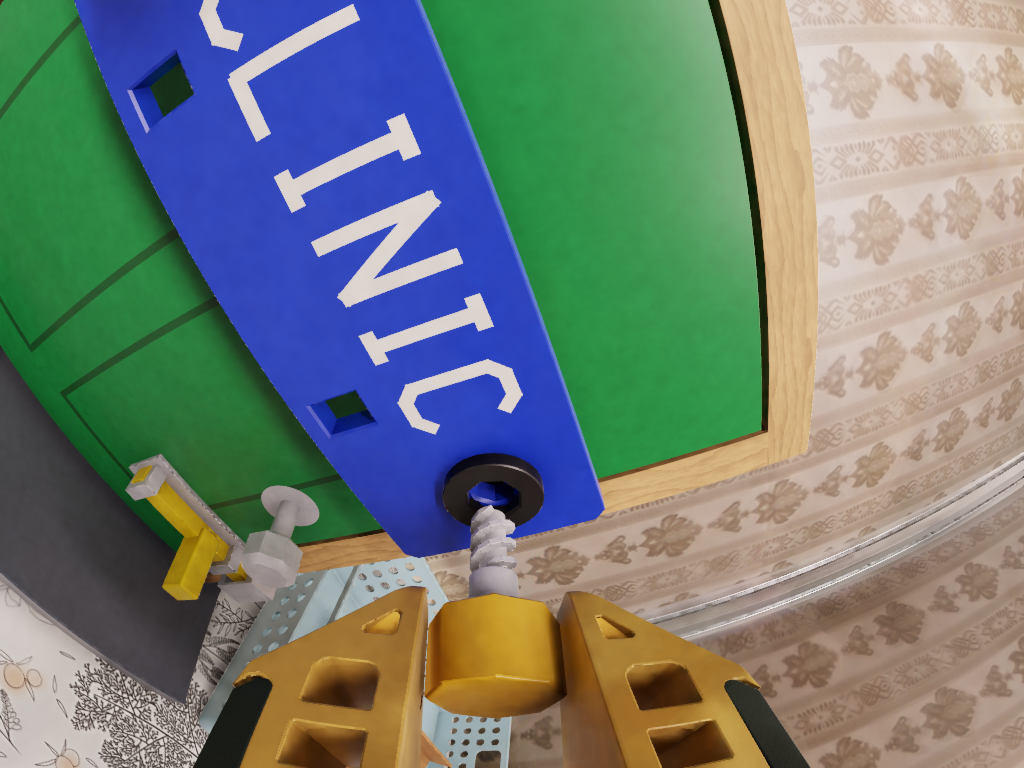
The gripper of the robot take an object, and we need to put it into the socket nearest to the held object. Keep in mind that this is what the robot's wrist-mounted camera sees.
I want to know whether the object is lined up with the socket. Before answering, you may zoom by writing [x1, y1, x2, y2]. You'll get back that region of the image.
[320, 430, 570, 680]
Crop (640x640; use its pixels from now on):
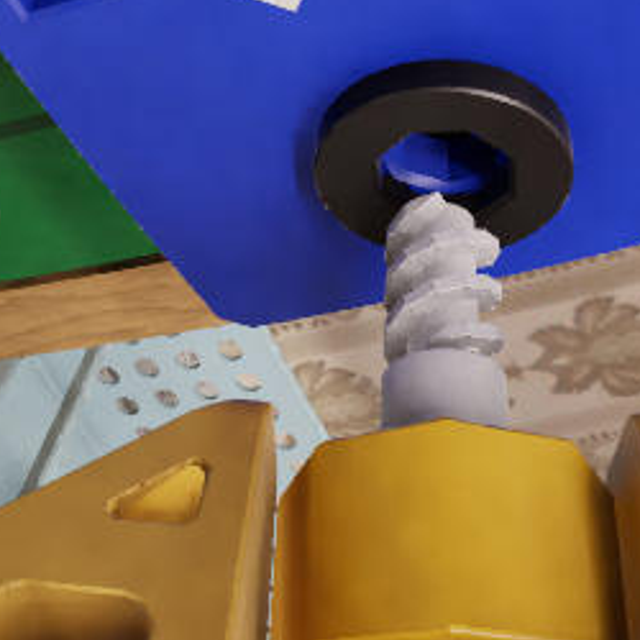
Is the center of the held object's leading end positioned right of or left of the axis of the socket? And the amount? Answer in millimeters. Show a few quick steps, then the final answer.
Leading end at (441, 221), socket at (444, 180)
Gap along the axis ≈ 2.7 mm
Pushed straight in, it lands at (441, 199)
Its miss has a component of 2.6 px left
Scale that way ≈ 10.83 px/mm
Offset = 2.6 / 10.83 = 0.2 mm
Answer: left, 0.2 mm
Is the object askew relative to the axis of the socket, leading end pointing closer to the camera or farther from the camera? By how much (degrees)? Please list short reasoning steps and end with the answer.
If it were straight, the object would be seen about 51° from end-on
It's seen about 51° from end-on
Its back end leans 51 - 51 = 0°
Answer: 0°
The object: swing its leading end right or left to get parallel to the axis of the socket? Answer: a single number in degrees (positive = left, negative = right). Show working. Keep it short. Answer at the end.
Leading end at (441, 221)
30 mm back along its center line: (446, 515)
If it were straight, that would be at (442, 516)
The difference has a component of 4.2 px right
At about 13.07 px/mm, that's 4.2 / 13.07 = 0.3 mm
Its back end leans asin(0.3 / 30) = 1° that way, so its leading end points left
Answer: -1
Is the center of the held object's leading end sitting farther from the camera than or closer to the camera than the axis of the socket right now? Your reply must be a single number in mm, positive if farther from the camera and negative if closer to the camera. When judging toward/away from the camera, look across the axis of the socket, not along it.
2.7
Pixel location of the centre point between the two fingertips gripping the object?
(442, 439)
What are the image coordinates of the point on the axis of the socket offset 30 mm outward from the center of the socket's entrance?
(445, 471)
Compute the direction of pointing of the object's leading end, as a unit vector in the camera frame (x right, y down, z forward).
[-0.04, -0.58, 0.82]
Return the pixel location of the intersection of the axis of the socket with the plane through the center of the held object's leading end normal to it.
(444, 202)
